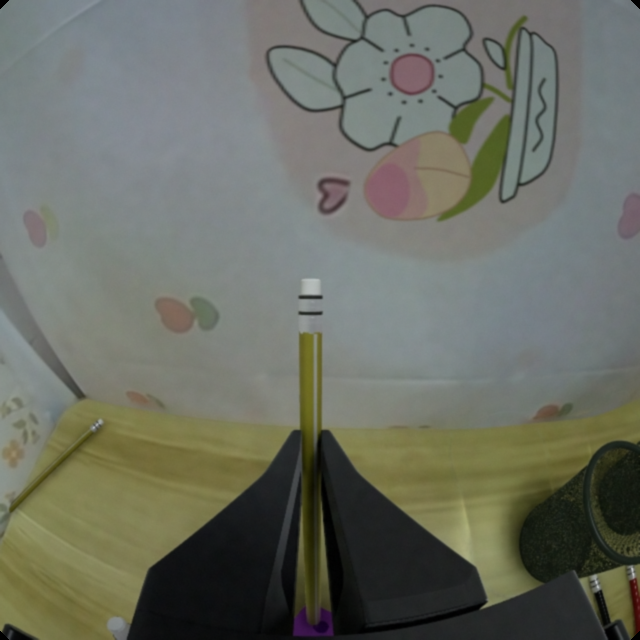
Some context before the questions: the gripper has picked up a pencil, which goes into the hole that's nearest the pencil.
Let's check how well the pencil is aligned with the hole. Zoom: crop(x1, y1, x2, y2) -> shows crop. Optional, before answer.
crop(260, 540, 360, 640)
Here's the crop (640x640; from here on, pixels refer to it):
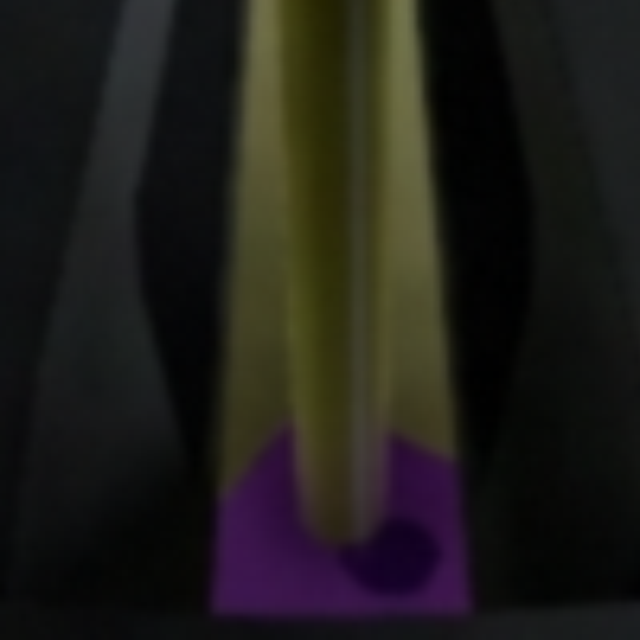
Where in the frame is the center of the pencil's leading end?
[343, 514]
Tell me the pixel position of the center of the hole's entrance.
[391, 556]
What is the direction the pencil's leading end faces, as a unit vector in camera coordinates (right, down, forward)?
[0.00, 1.00, 0.08]
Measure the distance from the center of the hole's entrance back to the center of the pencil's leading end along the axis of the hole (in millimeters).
0.3 mm
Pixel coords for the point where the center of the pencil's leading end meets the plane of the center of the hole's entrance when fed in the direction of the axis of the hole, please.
[343, 516]
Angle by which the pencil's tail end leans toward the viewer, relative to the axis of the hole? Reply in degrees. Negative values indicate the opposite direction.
-4.9
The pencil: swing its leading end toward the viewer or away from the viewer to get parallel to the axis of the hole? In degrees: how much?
away, 4.9°
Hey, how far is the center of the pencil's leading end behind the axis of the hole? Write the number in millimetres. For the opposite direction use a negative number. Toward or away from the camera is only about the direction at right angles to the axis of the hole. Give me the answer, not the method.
4.6
